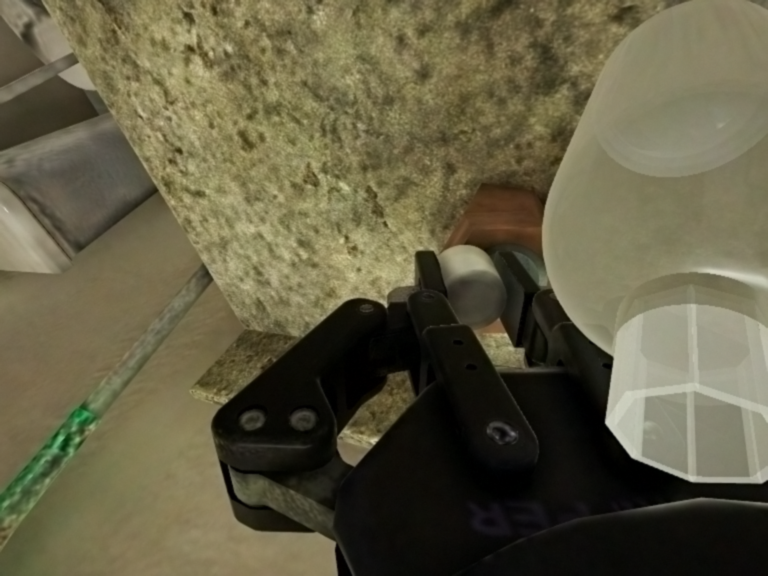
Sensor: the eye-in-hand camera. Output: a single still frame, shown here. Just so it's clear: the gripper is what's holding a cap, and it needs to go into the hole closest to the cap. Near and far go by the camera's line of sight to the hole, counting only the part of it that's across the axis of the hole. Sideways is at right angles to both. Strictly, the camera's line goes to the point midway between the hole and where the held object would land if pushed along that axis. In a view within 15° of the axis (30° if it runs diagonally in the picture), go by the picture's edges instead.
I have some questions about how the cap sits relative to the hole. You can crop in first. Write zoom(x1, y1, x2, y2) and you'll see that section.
zoom(340, 90, 640, 390)
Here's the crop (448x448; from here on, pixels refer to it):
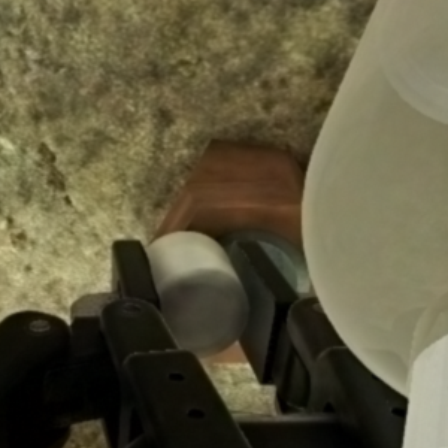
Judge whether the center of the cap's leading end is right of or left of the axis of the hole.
left
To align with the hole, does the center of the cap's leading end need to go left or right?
right
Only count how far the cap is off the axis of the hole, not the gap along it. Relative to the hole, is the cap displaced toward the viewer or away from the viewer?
Toward the viewer
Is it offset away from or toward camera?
Toward
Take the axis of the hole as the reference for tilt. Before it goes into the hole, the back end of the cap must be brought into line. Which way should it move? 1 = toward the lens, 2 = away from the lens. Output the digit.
1
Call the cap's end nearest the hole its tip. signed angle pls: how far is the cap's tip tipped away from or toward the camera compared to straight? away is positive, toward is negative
-4°
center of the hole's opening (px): [245, 289]
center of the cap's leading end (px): [181, 275]
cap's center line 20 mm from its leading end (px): [194, 310]
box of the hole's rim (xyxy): [193, 240, 297, 334]
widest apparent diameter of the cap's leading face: 98 px
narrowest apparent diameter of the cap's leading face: 86 px
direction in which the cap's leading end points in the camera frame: [0.01, -0.46, 0.89]
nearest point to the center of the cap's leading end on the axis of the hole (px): [252, 301]
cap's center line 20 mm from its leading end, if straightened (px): [192, 306]
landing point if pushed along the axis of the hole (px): [177, 264]
